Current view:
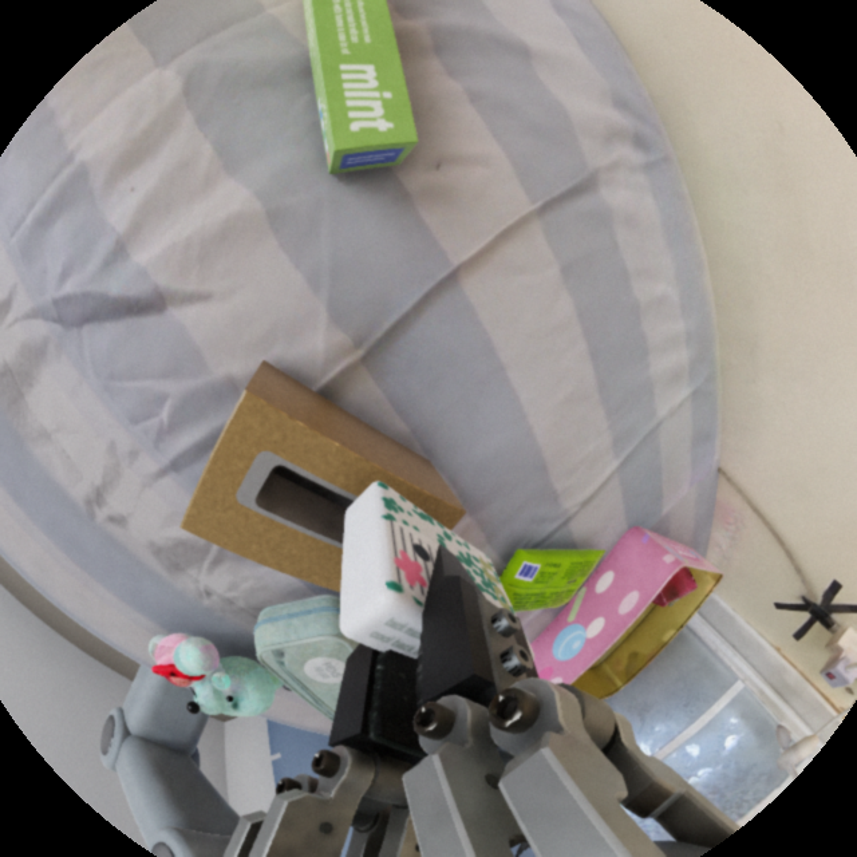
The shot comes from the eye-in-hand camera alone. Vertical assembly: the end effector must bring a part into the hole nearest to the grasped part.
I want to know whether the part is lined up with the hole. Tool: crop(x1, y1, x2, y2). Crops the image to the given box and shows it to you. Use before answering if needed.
crop(240, 310, 640, 710)
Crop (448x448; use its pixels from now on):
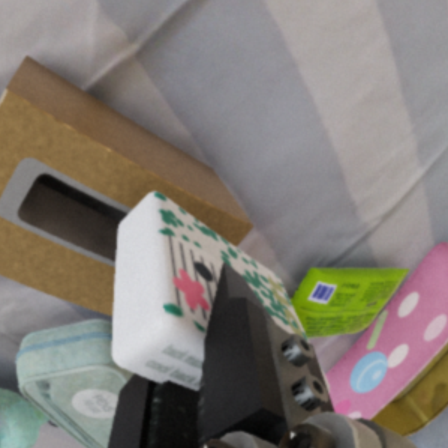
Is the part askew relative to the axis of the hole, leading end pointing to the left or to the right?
Right
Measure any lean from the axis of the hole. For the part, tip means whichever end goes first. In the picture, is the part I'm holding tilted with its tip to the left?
No
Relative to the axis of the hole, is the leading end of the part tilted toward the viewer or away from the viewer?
Away
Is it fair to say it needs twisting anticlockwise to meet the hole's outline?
Yes
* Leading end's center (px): (204, 253)
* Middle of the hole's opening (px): (103, 231)
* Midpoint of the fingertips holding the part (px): (210, 283)
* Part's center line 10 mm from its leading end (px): (209, 274)
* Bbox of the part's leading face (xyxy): [116, 185, 279, 304]
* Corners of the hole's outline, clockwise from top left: (40, 170), (186, 240), (156, 277), (14, 216)
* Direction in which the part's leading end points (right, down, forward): [-0.16, -0.35, 0.92]
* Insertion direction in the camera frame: [-0.32, -0.37, 0.87]
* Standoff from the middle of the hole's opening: 21.5 mm
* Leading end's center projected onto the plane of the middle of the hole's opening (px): (186, 216)
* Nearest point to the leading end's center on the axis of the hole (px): (110, 272)
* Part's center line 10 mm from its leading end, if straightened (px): (214, 274)
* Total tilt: 10 deg
